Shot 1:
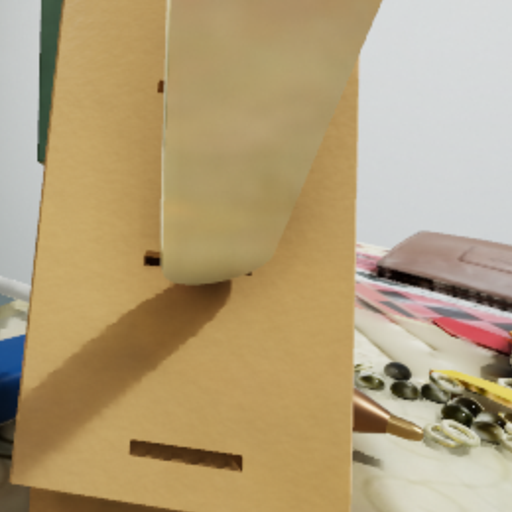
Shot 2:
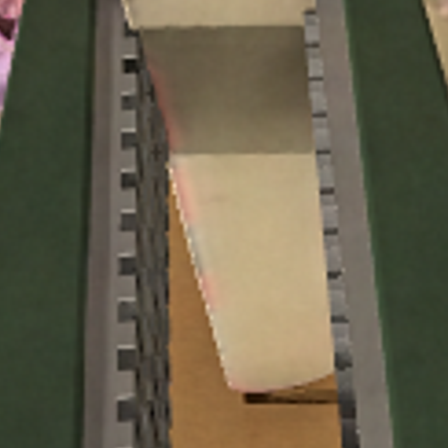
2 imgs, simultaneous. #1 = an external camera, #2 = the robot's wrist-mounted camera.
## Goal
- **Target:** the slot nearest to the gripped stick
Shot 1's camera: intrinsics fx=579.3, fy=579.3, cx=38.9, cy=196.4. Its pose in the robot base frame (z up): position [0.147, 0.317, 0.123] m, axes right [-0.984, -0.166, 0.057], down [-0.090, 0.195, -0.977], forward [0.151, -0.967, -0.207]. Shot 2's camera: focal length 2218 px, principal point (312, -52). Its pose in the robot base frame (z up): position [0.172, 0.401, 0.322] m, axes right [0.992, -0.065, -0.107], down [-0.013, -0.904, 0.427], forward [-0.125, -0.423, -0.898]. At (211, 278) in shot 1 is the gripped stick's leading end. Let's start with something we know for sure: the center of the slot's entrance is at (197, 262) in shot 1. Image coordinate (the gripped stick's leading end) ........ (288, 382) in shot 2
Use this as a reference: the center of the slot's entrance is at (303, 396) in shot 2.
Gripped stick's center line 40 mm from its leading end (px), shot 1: (248, 105)
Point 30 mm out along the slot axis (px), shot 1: (239, 241)
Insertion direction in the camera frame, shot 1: [0.13, 0.18, 0.97]
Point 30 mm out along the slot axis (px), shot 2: (277, 256)
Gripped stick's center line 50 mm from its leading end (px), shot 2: (268, 268)
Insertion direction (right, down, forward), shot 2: [0.10, 0.68, 0.72]
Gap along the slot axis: 0.2 mm
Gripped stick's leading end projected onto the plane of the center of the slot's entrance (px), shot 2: (288, 382)
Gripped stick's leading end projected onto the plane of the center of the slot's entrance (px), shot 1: (211, 278)
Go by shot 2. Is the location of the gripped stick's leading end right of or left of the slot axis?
Left
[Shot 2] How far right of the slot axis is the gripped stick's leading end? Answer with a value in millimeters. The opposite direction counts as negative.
-1.6
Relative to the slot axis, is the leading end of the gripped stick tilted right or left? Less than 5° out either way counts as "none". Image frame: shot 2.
none
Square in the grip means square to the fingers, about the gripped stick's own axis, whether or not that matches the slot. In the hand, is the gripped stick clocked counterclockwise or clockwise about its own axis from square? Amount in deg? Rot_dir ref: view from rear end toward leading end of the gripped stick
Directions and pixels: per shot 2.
Counterclockwise, 7°
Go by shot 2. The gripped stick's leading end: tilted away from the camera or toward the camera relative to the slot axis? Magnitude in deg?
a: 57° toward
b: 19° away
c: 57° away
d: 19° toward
b
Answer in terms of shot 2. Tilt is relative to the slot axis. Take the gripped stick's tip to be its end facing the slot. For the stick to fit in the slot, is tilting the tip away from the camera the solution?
No
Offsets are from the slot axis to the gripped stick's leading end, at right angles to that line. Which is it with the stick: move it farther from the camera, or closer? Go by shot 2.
Move it closer to the camera, 2.4 mm.
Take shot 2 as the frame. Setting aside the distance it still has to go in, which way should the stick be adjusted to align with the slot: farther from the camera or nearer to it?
Nearer
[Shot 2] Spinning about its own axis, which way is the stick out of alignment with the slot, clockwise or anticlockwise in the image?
It's out anticlockwise.
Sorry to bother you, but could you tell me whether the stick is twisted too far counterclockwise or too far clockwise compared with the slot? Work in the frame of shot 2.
Counterclockwise
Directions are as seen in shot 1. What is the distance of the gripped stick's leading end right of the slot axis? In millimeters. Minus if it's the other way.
1.9
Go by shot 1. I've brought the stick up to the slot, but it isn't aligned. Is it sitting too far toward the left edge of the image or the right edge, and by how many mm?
The right edge, 1.9 mm
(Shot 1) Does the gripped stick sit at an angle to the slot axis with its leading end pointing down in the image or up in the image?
Down
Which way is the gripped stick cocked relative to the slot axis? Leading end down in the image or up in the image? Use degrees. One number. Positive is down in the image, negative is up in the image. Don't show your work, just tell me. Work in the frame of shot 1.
19
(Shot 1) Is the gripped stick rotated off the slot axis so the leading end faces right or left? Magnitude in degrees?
Right, 3°
